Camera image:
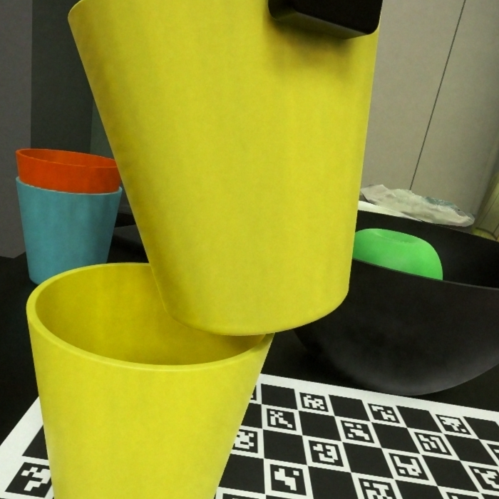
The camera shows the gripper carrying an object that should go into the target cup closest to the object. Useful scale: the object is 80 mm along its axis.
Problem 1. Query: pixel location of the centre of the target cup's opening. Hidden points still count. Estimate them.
[158, 303]
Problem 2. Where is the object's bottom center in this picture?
[255, 294]
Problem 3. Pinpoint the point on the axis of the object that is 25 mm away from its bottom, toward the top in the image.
[247, 217]
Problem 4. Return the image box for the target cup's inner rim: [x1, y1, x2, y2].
[36, 264, 267, 363]
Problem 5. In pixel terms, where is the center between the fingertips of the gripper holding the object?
[216, 98]
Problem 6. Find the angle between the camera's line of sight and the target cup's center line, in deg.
66
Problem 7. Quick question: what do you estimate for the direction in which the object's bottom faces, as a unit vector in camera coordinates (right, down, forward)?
[0.11, 0.94, 0.33]
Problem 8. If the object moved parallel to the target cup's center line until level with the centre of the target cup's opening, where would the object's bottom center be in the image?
[250, 319]
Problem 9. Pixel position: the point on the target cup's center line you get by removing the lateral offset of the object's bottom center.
[161, 277]
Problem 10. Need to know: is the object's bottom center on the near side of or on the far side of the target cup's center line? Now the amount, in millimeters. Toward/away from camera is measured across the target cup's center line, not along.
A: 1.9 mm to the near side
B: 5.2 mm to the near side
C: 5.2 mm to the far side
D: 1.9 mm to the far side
A
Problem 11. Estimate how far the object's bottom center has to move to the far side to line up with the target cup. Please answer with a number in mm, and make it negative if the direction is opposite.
1.9
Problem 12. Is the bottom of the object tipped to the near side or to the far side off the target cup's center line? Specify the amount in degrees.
1° to the far side
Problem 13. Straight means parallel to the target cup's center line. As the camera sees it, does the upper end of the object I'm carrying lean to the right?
No
